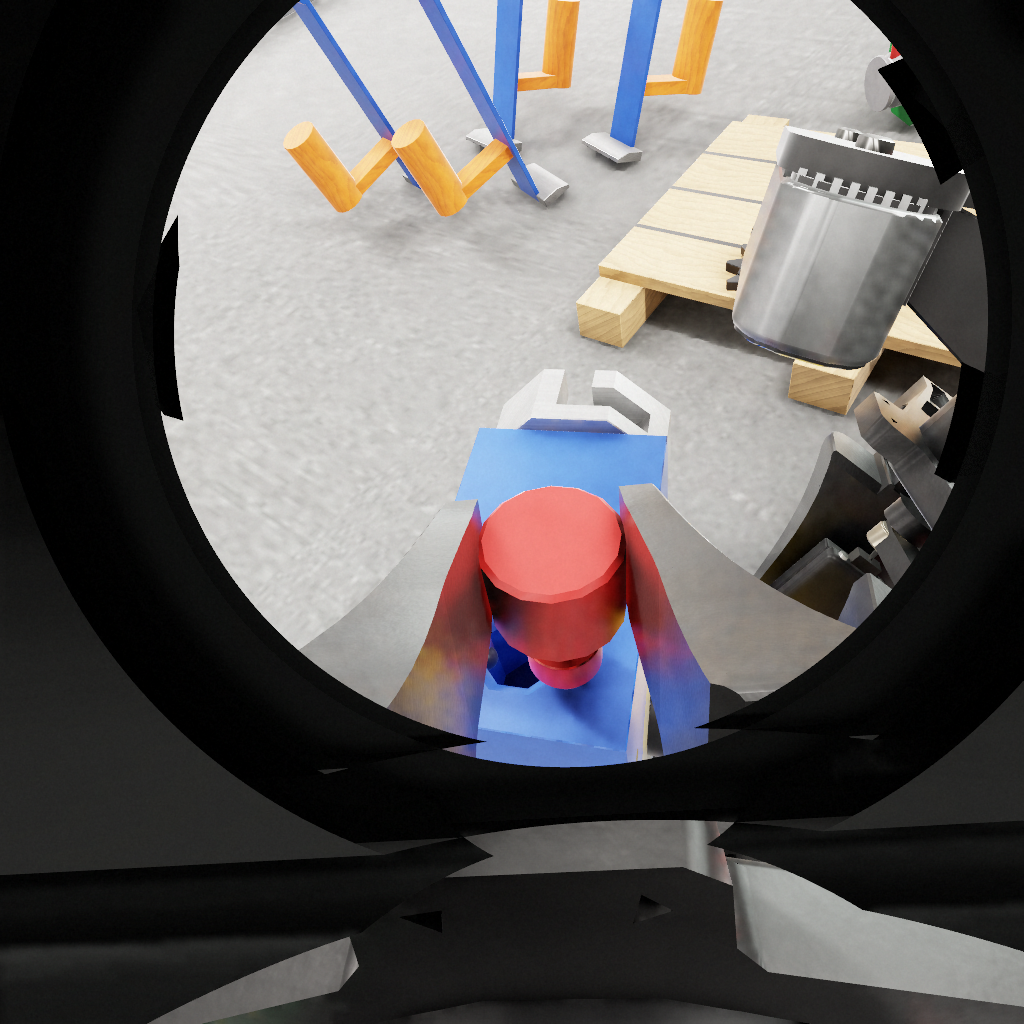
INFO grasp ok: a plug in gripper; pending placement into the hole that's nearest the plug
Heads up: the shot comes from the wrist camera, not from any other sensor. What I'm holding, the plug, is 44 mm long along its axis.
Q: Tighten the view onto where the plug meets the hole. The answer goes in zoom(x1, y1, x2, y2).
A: zoom(440, 470, 730, 760)
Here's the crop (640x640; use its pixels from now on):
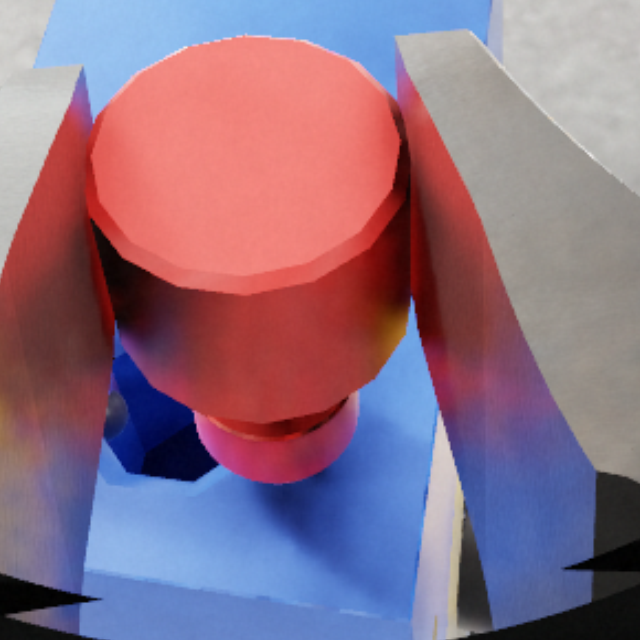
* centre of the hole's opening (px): (174, 391)
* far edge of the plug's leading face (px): (259, 373)
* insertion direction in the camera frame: [0.18, 0.61, 0.77]
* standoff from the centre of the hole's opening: 2.1 mm
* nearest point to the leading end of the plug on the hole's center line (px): (171, 382)
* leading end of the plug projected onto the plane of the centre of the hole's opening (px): (281, 438)

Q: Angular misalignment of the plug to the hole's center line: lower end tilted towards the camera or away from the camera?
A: towards

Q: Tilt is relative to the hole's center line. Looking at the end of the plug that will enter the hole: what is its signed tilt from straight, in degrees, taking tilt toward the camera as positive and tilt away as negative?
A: 2°

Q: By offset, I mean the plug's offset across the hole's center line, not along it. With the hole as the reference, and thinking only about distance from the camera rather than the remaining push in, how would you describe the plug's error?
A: Closer to the camera than the target

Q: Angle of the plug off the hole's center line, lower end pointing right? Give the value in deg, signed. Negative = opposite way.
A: -4

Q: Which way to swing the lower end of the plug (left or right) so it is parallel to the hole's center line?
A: right

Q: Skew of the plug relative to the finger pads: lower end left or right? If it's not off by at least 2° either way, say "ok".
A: ok
